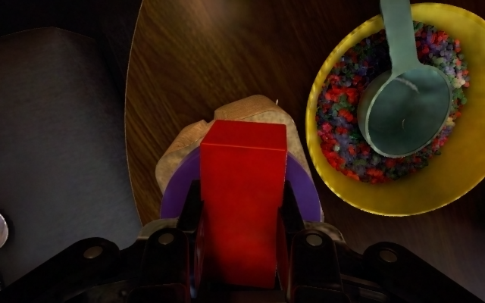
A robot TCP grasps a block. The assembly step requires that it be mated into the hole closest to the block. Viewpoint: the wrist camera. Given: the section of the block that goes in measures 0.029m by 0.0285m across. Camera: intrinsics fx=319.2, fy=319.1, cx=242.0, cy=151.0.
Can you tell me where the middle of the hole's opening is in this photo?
[246, 266]

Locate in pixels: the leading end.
[241, 261]

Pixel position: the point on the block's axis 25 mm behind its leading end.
[244, 212]

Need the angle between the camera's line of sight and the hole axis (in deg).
56

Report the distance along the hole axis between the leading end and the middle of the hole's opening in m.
0.0025 m

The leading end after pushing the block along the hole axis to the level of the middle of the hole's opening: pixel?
[241, 266]

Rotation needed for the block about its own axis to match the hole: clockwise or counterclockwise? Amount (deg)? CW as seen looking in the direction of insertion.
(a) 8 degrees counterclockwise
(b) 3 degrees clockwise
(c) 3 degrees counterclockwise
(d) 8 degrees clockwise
a

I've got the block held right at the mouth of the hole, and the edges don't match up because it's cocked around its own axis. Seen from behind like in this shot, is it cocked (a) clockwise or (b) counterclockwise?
a

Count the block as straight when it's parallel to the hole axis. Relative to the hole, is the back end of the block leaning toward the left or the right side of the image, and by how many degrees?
Toward the right side, 2 degrees

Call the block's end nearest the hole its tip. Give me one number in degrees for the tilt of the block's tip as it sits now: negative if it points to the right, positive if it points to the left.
+2°

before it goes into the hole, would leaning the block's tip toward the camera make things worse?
no

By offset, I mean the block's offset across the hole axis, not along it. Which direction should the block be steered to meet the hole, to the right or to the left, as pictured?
It should be steered to the right.

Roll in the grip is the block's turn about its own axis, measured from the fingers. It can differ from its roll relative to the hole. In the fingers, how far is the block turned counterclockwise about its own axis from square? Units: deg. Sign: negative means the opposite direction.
-6

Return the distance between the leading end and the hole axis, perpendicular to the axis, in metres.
0.0020
